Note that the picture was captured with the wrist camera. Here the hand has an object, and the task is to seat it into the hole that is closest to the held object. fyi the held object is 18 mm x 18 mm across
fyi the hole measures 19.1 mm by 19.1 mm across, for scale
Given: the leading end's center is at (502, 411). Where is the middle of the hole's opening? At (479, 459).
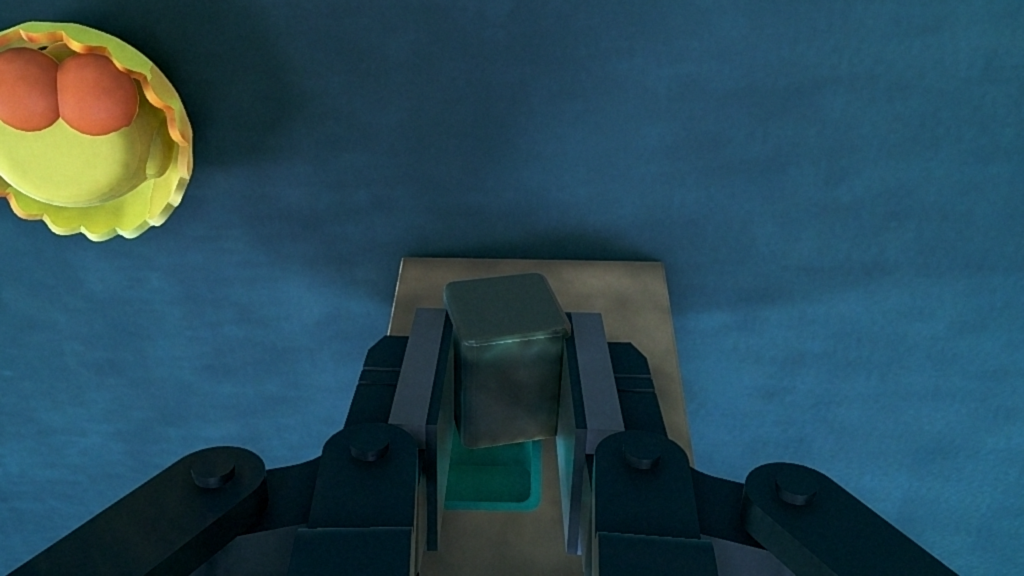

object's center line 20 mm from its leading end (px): (505, 318)
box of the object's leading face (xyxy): [443, 373, 566, 453]
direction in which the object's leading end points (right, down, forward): [-0.03, 0.84, 0.54]
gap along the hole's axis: 13.0 mm
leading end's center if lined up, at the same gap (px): (478, 411)
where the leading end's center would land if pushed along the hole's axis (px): (502, 458)
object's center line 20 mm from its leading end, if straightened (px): (501, 327)
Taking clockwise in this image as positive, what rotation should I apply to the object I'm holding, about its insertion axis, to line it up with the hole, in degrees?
+15°
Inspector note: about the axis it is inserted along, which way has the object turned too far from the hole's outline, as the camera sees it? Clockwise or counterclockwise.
counterclockwise
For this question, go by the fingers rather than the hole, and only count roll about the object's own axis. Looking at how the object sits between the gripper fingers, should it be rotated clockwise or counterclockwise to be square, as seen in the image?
Clockwise
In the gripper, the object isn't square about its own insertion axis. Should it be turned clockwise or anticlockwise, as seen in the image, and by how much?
clockwise, 15°
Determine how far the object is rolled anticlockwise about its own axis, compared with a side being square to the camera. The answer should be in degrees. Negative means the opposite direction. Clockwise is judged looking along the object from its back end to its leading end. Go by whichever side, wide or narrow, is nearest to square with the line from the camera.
15
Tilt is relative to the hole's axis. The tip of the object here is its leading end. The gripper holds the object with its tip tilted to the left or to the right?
The tip is tilted to the left.
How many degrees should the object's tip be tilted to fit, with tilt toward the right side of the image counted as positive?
2°
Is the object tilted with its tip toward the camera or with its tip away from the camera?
It's tilted 7° with its tip toward the camera.
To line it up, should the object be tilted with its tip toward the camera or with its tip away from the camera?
Tilt it 7° with its tip away from the camera.
